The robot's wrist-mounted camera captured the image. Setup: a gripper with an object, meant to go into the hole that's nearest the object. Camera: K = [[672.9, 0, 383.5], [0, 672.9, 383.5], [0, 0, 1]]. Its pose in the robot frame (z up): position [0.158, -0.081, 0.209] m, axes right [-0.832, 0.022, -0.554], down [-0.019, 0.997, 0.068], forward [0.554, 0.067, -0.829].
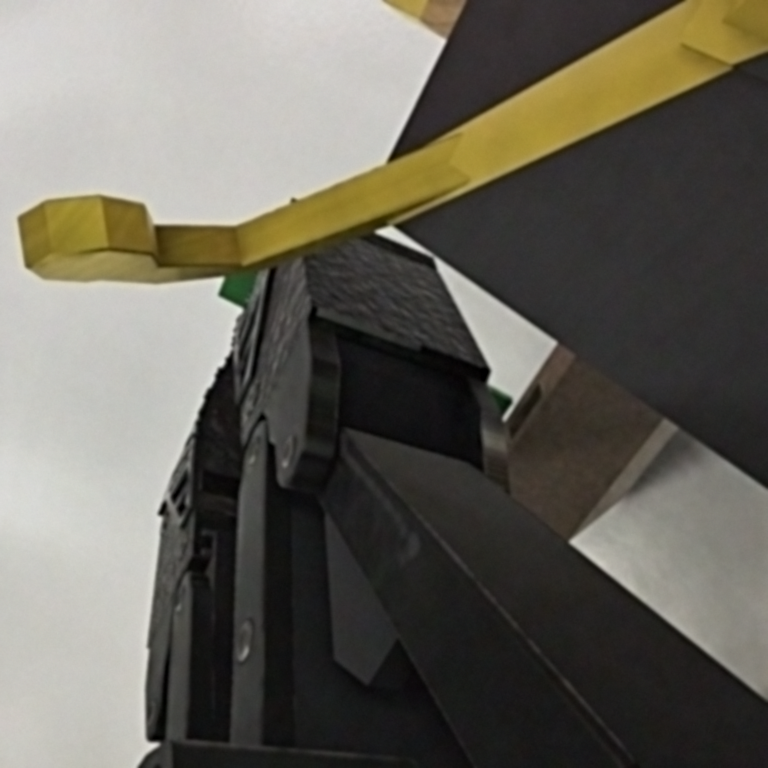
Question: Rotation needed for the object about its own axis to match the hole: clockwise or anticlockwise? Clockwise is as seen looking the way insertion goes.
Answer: Anticlockwise

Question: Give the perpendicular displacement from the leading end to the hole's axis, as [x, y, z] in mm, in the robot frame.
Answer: [-6.9, -2.5, 6.7]

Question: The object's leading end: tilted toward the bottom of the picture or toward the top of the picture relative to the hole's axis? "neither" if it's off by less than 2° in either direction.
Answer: neither

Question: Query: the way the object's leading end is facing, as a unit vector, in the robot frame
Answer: [-0.69, 0.48, -0.54]

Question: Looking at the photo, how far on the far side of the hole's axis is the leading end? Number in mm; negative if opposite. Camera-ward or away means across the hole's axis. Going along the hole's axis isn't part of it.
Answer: +9.4

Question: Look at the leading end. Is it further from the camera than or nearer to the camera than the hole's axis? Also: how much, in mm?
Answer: Further, 9.4 mm

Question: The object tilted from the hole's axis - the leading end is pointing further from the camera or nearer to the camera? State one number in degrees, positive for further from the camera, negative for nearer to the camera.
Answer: +0.5

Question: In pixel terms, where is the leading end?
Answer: (503, 414)

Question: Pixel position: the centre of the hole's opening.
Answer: (524, 411)

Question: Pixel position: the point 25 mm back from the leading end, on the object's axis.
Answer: (416, 369)

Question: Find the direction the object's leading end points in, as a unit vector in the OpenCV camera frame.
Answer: [0.89, 0.45, 0.09]

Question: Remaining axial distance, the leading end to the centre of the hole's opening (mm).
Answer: 1.6 mm

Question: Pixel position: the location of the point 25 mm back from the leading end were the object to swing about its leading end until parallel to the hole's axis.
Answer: (416, 368)

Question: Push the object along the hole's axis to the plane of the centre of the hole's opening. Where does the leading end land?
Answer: (509, 417)
